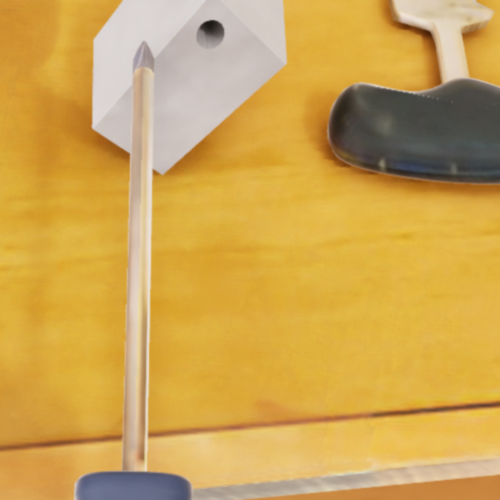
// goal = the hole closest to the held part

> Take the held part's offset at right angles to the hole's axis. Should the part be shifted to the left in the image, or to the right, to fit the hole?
It should be shifted to the right.
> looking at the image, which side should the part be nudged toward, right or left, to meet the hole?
right
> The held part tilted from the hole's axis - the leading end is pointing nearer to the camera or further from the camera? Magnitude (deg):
0°
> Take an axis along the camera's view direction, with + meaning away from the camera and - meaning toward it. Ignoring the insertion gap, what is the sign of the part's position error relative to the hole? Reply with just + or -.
-
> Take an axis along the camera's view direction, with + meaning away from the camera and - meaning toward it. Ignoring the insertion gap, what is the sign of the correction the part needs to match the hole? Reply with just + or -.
+
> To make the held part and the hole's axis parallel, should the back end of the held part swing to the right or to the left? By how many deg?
right, 1°
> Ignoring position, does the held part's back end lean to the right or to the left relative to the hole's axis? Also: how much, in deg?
left, 1°
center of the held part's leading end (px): (144, 41)
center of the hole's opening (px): (210, 34)
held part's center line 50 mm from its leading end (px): (139, 231)
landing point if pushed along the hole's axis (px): (144, 33)
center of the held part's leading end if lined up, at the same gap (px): (210, 43)
